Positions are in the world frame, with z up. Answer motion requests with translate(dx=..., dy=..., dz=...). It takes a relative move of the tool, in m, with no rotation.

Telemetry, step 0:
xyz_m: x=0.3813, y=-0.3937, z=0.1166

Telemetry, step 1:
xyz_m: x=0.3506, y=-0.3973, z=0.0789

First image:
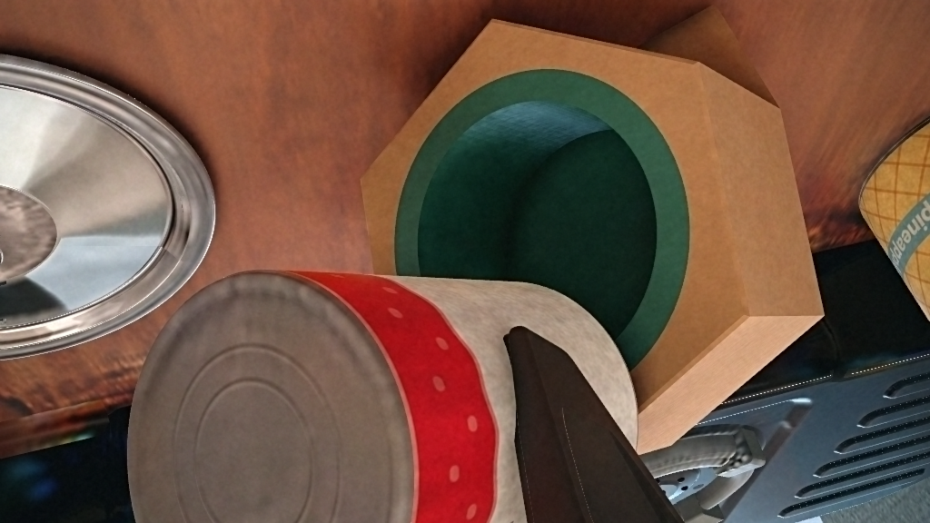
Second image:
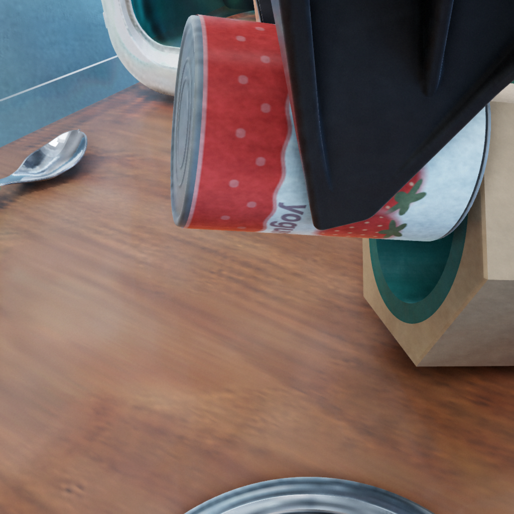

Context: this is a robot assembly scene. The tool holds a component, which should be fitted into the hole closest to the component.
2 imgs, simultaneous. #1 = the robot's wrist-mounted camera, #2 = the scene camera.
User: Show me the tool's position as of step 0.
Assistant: x=0.3813, y=-0.3937, z=0.1166
